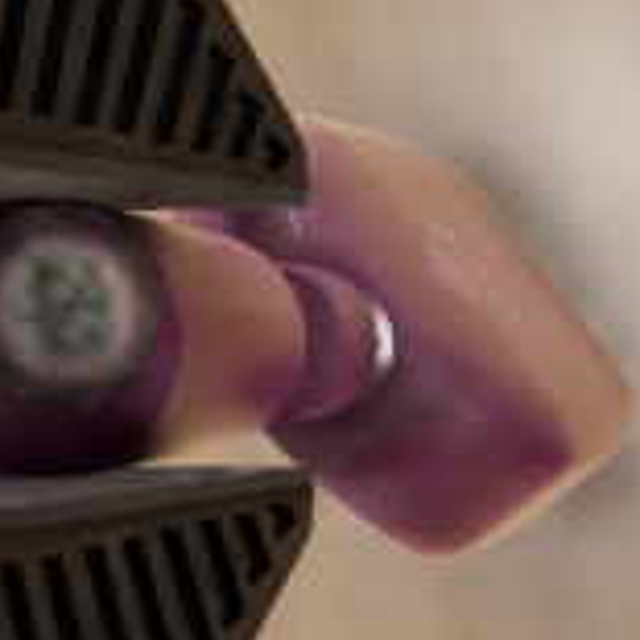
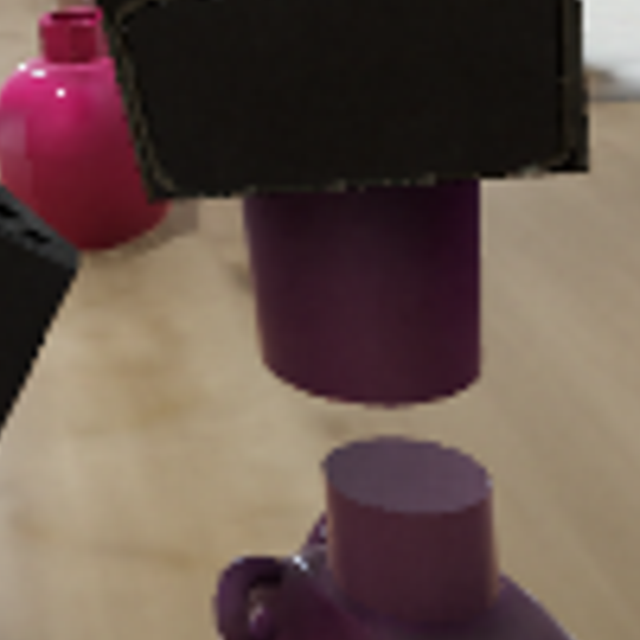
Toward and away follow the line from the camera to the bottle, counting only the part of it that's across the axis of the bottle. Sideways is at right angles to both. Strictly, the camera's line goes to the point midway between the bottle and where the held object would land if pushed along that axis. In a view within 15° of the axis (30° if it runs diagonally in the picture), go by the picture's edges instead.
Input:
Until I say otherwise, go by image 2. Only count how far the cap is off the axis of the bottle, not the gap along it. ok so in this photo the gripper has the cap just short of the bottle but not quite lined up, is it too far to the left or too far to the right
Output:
too far to the left
